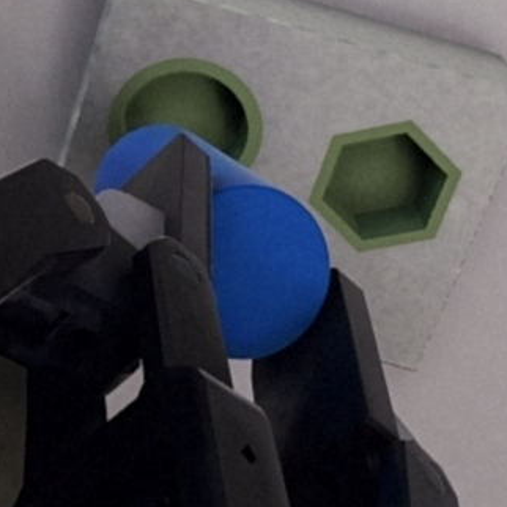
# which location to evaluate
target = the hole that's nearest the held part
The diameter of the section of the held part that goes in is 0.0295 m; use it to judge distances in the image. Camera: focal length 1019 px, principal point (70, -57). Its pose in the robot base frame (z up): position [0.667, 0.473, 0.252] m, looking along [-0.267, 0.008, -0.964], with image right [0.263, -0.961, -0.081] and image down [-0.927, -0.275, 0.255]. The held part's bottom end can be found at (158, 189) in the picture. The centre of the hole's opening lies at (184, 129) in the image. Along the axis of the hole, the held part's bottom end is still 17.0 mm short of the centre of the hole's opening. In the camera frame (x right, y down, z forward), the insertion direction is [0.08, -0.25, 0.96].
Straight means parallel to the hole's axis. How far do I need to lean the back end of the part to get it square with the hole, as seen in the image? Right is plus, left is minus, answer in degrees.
-14°

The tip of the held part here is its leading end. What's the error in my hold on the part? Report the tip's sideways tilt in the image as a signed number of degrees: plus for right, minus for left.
-14°

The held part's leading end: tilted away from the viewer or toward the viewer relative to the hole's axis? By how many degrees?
Away, 15°

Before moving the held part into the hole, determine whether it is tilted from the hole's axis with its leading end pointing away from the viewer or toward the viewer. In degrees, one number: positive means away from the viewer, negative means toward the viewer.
15

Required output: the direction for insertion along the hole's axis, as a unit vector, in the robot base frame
[0.00, 0.00, -1.00]

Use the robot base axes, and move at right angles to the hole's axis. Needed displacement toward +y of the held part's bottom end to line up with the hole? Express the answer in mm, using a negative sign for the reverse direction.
-4.1

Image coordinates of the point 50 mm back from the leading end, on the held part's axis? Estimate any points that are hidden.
(226, 255)

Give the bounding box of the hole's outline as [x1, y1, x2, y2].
[121, 71, 248, 186]

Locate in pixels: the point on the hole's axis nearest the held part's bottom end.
(186, 162)

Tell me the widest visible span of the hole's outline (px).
127 px

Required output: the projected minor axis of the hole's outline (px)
114 px

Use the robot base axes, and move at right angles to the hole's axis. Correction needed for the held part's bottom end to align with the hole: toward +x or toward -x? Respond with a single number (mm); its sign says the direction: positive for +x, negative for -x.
8.2

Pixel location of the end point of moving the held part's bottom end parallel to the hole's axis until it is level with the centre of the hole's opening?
(158, 155)

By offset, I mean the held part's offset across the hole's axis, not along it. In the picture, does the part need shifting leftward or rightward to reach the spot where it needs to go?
It needs shifting rightward.

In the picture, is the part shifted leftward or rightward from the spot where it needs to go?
It's shifted leftward.

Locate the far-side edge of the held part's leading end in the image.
(164, 254)

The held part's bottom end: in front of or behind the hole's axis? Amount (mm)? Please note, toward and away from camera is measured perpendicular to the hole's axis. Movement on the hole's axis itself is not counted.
Behind, 6.5 mm

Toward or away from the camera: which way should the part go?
Toward the camera

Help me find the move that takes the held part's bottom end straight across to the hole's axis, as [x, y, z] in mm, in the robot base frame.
[8.2, -4.1, 0.0]

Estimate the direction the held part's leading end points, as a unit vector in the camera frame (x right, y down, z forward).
[-0.16, 0.00, 0.99]
